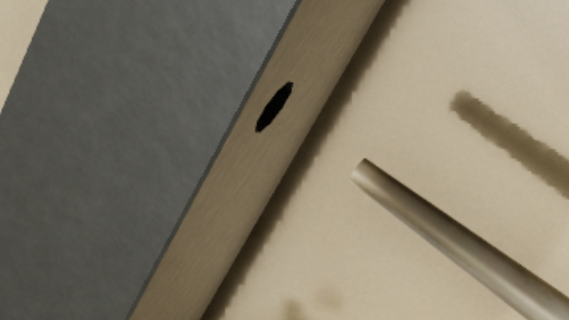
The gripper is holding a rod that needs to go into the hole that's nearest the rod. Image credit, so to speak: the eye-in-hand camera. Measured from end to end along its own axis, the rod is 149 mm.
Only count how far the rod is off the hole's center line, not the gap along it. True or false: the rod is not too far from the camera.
True
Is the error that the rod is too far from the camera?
No
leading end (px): (357, 169)
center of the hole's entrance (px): (274, 107)
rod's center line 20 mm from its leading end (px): (473, 254)
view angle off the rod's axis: 82°
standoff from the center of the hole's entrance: 1.5 cm
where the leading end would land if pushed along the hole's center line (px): (270, 106)
